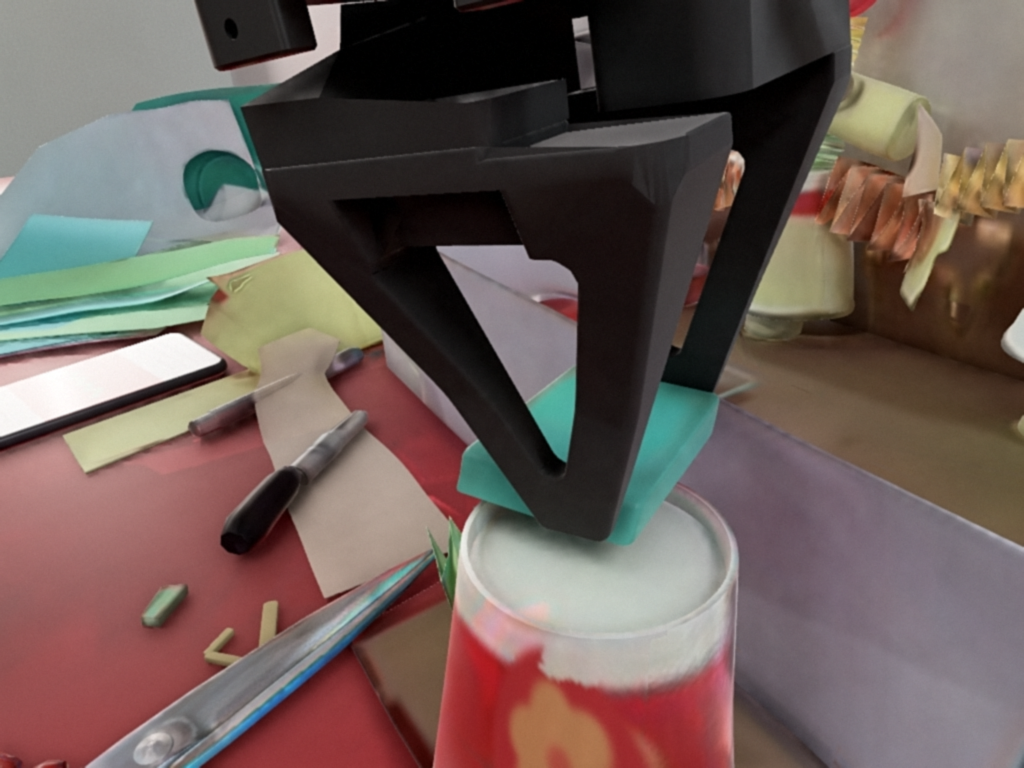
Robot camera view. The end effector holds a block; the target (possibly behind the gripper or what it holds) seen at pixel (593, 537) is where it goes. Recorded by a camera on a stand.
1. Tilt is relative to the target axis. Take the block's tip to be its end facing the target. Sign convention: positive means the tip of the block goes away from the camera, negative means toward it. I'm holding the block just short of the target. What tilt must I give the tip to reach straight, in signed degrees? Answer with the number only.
-2
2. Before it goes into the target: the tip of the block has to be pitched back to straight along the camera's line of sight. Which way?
Toward the lens
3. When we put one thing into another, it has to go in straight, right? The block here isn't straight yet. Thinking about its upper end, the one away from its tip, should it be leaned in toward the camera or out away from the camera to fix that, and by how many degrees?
Out away from the camera, 2 degrees.
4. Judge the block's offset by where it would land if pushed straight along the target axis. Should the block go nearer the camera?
Yes
